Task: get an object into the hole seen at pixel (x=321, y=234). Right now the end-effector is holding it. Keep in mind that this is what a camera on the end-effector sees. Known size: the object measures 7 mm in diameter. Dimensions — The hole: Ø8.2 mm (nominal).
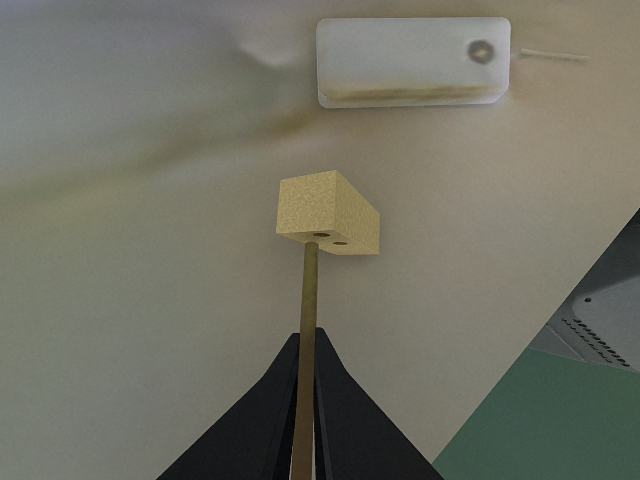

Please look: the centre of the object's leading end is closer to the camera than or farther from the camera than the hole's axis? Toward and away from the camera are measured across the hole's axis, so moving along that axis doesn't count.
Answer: farther

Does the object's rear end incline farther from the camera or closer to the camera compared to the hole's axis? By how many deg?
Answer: closer, 19°

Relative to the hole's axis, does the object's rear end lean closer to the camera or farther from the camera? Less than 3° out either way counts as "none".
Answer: closer

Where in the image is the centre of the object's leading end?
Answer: [311, 244]

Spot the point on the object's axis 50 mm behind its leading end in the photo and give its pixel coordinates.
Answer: [306, 352]

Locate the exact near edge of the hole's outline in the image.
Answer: [321, 233]

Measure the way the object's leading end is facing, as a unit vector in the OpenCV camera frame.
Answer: [0.02, -0.87, 0.49]

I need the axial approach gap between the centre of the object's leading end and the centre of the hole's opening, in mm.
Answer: 3.4 mm

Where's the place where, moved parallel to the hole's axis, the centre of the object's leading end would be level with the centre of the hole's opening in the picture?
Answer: [312, 238]
